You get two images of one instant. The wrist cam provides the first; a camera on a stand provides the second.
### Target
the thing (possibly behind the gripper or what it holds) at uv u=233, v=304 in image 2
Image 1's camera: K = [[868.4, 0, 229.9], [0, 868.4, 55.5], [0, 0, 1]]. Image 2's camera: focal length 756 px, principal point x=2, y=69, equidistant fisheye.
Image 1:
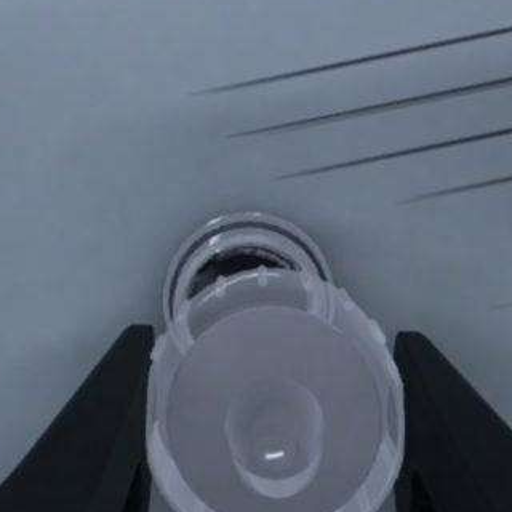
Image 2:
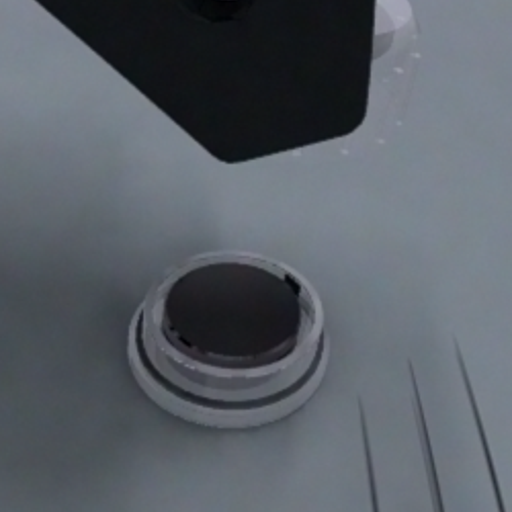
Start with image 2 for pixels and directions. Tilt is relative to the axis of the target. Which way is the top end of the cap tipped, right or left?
It's tipped right.

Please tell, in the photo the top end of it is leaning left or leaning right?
right

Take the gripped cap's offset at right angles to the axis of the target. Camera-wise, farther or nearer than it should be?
Nearer

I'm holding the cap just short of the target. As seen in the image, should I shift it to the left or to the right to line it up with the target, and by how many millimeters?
To the left, 2 mm

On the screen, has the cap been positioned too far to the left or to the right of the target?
It has been positioned too far to the right.

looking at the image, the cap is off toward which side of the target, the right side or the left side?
the right side
